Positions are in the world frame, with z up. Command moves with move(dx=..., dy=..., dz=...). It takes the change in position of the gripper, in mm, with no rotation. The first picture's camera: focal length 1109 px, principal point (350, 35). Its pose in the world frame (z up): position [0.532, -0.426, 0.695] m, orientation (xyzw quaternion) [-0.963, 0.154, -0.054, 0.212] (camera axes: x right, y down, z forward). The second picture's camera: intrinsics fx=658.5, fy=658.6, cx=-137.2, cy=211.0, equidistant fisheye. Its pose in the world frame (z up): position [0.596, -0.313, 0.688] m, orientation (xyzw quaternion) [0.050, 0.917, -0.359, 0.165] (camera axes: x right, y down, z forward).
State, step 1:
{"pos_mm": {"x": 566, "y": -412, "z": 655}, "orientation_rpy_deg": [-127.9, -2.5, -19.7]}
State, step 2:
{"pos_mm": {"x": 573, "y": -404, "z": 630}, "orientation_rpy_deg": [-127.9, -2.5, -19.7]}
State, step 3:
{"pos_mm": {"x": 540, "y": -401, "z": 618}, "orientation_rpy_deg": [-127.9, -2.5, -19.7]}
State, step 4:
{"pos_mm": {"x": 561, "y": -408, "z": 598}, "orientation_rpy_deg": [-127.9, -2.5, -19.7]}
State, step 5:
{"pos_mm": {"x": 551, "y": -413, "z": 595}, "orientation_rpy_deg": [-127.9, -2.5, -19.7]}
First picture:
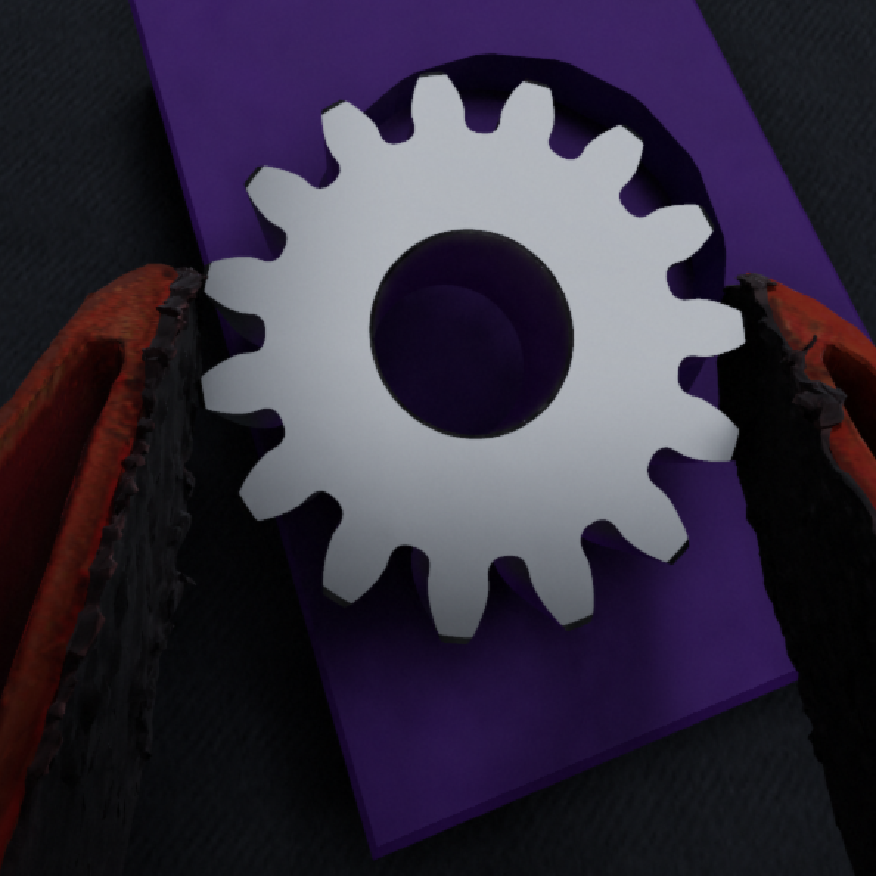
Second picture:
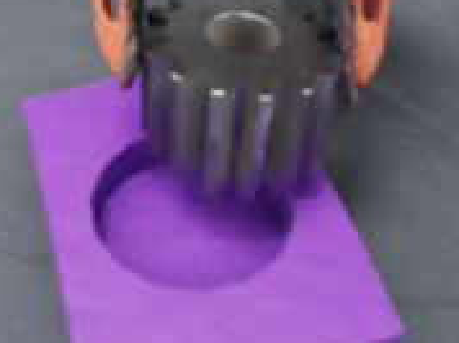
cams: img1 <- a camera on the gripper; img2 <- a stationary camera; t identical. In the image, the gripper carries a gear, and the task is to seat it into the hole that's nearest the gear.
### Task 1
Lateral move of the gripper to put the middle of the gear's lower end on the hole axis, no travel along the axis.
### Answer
move(dx=13, dy=10, dz=0)
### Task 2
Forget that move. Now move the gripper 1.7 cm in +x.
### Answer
move(dx=17, dy=0, dz=0)
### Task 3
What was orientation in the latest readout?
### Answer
[-127.9, -2.5, -19.7]
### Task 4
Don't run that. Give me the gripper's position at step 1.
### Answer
{"x": 566, "y": -412, "z": 655}
